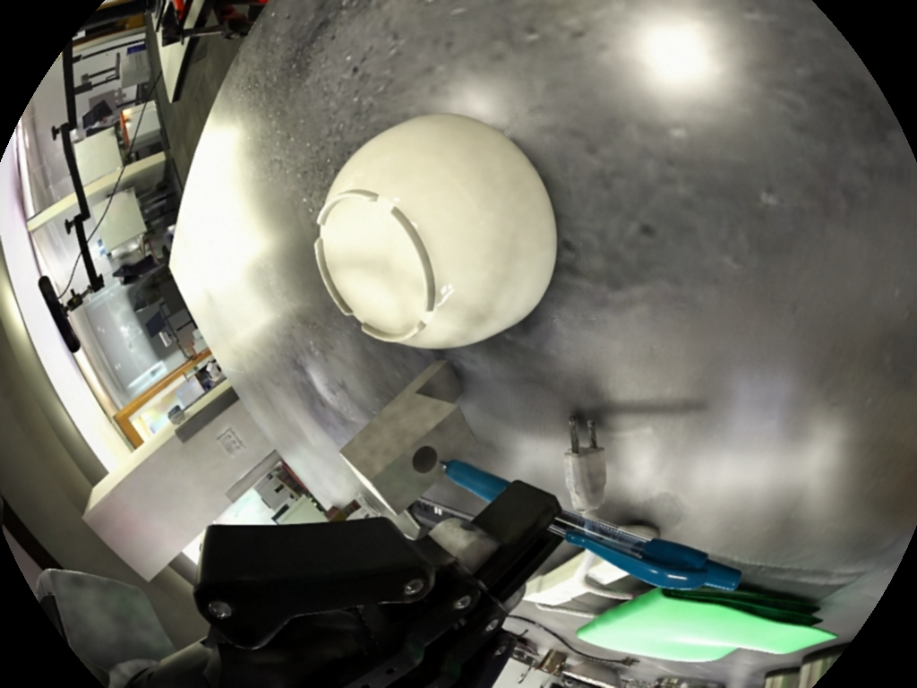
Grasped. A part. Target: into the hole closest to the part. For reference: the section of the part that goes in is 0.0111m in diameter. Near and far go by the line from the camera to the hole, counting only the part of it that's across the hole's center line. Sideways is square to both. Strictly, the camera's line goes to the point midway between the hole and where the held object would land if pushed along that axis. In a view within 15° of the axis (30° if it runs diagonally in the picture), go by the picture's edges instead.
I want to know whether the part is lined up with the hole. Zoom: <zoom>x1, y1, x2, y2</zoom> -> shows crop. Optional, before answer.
<zoom>380, 400, 490, 510</zoom>
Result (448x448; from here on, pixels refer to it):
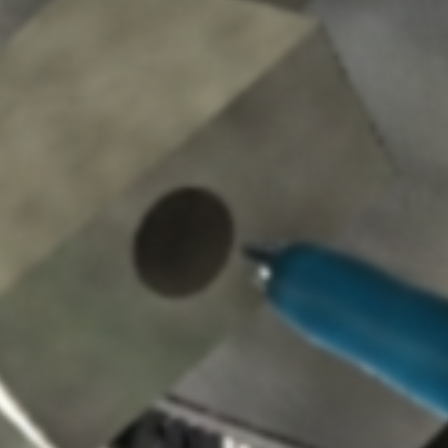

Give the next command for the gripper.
Swing the part's rear end 4 degrees away from the camera, pivoting on its leading end. Move the part 2.9 mm down in the image and 5.5 mm towards the camera. Then push it straight in.

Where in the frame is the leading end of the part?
(247, 252)

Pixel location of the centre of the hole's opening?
(184, 243)

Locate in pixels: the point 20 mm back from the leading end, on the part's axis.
(336, 299)

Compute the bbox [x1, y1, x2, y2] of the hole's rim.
[132, 186, 233, 298]

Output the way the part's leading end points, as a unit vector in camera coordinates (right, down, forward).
[-0.55, 0.01, 0.84]

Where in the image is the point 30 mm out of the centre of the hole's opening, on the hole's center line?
(328, 323)

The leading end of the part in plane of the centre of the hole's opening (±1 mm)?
no

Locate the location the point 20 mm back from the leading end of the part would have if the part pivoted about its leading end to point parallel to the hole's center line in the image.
(345, 303)

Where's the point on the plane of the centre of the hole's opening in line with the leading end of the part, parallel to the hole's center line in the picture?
(225, 240)

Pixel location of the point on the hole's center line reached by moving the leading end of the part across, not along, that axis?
(206, 255)
